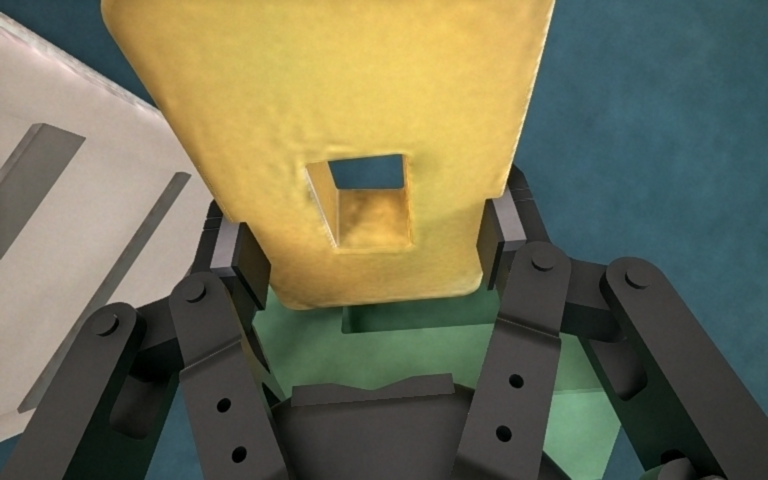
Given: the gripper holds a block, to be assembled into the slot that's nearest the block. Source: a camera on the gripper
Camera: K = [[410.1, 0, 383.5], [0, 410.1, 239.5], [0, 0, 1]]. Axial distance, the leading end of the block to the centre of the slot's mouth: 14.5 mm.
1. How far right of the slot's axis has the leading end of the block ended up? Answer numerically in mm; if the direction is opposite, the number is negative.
-23

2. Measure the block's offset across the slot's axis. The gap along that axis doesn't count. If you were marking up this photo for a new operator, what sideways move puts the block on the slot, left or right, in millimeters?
Right, 23 mm

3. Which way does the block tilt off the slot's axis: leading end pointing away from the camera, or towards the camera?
Away

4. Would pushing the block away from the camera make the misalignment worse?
No

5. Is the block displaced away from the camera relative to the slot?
No

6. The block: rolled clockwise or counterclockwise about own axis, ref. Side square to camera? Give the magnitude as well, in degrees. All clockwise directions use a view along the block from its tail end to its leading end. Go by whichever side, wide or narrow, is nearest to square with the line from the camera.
5 deg clockwise
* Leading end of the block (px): [379, 275]
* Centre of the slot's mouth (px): [438, 301]
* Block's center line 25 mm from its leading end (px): [374, 239]
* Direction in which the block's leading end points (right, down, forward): [0.07, 0.56, 0.83]
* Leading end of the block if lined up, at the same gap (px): [438, 271]
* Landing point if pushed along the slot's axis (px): [382, 305]
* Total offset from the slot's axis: 23 mm
